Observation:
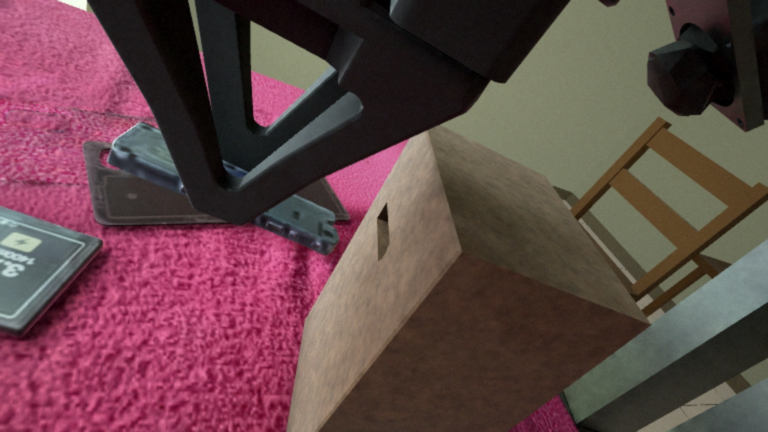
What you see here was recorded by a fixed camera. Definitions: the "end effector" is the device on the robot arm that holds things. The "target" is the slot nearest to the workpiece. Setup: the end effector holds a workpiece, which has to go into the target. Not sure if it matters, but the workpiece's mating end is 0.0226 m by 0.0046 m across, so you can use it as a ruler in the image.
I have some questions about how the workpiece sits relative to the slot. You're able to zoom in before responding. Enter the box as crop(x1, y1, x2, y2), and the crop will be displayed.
crop(10, 22, 420, 432)
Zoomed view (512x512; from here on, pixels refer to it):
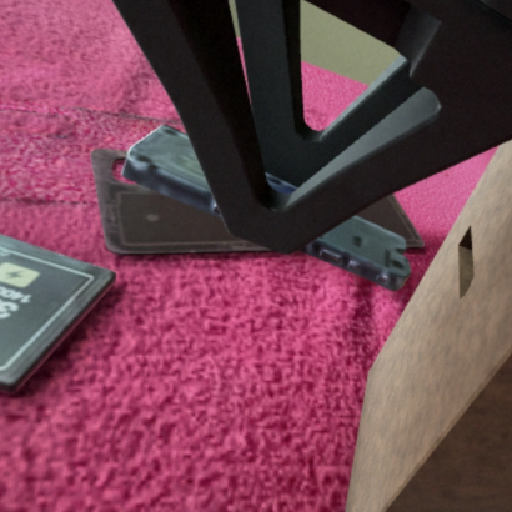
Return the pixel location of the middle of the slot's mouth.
(465, 261)
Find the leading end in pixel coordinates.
(407, 266)
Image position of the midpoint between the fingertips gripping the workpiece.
(278, 209)
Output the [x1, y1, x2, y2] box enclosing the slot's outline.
[458, 224, 474, 302]
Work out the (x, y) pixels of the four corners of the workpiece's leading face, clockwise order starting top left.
(411, 242), (412, 279), (403, 292), (403, 254)
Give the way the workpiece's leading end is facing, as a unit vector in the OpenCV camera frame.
[0.84, 0.41, 0.35]
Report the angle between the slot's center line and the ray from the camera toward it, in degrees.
73 deg
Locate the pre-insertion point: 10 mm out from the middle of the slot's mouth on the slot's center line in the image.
(434, 249)
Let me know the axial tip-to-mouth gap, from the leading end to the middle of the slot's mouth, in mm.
17.2 mm
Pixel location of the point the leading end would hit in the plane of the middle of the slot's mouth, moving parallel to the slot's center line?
(465, 287)
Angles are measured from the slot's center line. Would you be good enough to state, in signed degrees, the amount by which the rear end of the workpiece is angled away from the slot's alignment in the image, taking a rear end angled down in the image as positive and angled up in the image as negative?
-4°
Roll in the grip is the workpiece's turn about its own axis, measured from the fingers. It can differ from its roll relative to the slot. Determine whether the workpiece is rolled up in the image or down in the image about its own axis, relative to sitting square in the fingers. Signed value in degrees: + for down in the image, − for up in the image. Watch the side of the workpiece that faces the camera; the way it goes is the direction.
-15
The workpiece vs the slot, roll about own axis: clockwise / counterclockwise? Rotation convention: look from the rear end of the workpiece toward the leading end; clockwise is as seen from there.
counterclockwise
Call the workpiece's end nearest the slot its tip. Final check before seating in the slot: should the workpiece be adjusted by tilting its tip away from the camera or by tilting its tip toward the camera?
It should be adjusted by tilting its tip 4° toward the camera.
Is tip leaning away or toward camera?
away
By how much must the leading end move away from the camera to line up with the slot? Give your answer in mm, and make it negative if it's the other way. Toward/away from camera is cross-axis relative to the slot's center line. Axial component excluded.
8.6
